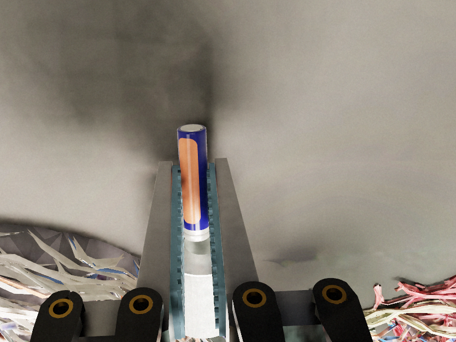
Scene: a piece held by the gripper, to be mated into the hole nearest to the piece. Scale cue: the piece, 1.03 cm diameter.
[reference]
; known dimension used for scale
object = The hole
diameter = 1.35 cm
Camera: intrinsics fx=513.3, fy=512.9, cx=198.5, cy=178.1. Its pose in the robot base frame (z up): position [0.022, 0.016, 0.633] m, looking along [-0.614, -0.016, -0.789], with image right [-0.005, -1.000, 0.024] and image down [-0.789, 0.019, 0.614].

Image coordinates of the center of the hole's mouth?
[201, 242]
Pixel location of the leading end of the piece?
[197, 238]
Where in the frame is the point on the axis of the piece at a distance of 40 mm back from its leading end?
[192, 139]
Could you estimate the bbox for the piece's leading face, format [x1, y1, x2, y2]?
[184, 231, 210, 244]
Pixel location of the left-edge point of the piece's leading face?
[183, 238]
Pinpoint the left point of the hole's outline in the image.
[183, 242]
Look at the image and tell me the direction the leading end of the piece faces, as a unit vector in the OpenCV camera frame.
[0.04, 0.92, 0.39]
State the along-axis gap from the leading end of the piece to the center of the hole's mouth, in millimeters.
3 mm
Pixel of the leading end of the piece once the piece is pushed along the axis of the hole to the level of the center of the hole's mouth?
[197, 243]
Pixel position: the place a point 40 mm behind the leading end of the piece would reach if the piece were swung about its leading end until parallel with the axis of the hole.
[194, 153]
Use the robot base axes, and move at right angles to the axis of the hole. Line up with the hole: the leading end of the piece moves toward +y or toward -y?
-y
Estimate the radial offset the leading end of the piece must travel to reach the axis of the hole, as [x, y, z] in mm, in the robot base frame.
[0.0, -1.6, -0.6]
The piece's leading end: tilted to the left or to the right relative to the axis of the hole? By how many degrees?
Right, 1°
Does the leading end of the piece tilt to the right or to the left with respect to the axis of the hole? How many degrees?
Right, 1°
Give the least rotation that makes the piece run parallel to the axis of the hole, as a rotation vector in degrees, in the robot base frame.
[0, -15, -1]
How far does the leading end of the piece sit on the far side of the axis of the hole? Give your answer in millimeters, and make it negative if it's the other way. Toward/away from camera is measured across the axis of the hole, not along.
-1
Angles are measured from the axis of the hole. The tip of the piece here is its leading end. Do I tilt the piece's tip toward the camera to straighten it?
No.
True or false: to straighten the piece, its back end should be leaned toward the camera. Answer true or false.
true
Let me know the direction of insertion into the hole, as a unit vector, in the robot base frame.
[-1.00, -0.01, 0.00]
